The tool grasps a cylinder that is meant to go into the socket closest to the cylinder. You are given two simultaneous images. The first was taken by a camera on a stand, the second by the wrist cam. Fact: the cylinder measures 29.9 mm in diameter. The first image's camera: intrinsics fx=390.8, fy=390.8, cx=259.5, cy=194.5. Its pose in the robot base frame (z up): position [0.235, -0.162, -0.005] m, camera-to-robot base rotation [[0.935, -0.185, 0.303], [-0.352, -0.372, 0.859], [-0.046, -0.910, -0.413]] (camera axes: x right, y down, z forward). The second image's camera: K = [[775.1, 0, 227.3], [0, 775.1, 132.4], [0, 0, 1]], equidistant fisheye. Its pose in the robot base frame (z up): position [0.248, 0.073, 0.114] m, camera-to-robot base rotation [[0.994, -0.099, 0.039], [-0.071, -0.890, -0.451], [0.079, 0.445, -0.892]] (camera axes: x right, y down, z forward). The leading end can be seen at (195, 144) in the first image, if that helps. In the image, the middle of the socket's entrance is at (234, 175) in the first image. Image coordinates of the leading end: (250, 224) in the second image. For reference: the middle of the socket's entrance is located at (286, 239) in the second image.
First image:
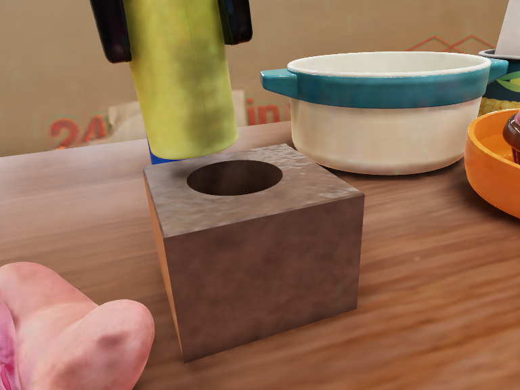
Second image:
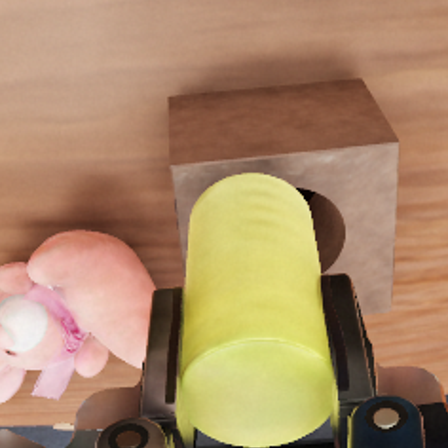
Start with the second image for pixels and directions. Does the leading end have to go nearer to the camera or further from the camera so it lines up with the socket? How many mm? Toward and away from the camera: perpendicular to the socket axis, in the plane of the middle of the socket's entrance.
13 mm further
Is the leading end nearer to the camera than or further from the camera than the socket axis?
nearer
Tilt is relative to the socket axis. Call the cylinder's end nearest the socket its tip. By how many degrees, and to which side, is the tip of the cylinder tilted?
4° to the right
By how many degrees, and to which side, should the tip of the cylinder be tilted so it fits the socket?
4° to the left
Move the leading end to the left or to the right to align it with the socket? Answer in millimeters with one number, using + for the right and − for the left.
8
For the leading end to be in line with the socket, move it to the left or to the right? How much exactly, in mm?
8 mm right
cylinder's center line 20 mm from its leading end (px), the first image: (183, 85)
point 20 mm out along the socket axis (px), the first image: (230, 116)
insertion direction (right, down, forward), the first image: [0.05, 0.91, 0.41]
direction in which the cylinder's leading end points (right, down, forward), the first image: [0.12, 0.89, 0.44]
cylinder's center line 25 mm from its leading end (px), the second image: (253, 288)
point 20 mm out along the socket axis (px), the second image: (298, 286)
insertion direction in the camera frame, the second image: [-0.08, -0.45, 0.89]
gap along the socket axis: 9 mm
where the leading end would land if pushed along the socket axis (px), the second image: (246, 205)
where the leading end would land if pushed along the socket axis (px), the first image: (198, 169)
